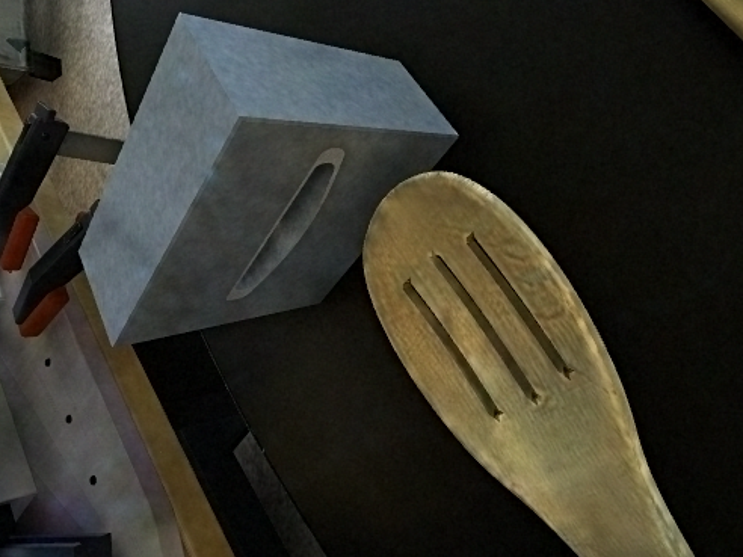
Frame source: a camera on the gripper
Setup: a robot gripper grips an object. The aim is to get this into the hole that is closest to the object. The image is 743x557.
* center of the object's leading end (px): (389, 192)
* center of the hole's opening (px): (288, 231)
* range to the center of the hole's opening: 17.6 cm
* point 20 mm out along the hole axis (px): (318, 285)
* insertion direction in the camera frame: [-0.51, -0.75, 0.43]
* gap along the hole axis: 8.0 mm
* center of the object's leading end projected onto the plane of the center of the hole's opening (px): (376, 172)
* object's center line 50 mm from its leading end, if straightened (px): (488, 336)
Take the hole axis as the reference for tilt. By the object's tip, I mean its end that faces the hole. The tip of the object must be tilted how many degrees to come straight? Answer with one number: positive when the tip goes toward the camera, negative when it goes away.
-7°
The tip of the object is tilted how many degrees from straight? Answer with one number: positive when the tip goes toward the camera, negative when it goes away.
+7°
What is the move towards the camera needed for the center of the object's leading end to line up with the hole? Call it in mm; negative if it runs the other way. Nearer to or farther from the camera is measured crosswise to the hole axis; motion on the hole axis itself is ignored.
-2.3
